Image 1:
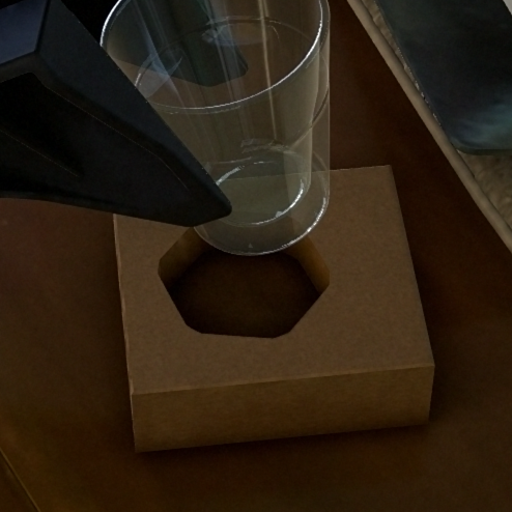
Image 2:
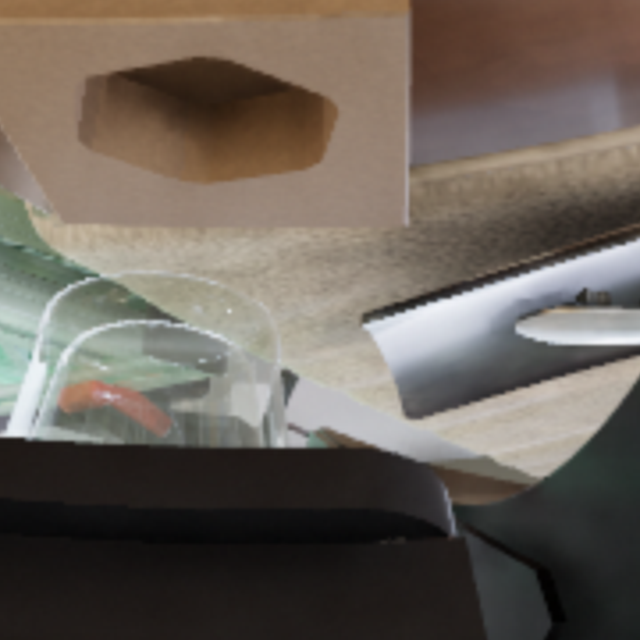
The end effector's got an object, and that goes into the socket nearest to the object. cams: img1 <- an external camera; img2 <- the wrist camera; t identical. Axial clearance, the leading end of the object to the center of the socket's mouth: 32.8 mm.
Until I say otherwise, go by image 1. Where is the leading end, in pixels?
(260, 203)

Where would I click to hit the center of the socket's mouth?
(243, 272)

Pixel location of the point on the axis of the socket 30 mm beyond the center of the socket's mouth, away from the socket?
(243, 199)

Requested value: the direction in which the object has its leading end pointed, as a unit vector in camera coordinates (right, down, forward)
[0.18, 0.66, 0.73]

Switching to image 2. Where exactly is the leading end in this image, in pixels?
(161, 323)

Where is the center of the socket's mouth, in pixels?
(203, 127)

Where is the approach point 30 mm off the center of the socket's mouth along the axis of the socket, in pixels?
(187, 300)

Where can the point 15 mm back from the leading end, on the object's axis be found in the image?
(152, 410)

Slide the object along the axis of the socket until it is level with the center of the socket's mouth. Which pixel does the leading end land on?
(180, 137)

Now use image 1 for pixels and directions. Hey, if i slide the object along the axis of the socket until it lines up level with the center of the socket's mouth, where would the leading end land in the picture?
(259, 283)

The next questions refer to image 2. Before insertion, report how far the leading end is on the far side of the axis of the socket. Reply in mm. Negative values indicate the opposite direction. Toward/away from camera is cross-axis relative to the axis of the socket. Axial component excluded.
4

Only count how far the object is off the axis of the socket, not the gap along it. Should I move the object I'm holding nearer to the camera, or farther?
I should move it nearer.

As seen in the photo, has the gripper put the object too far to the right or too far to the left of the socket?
It has put it too far to the left.

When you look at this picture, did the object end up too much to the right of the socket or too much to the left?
left

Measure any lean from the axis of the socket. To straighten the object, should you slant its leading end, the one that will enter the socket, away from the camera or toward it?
toward

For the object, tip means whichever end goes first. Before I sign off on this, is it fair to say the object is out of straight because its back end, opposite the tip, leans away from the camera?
No
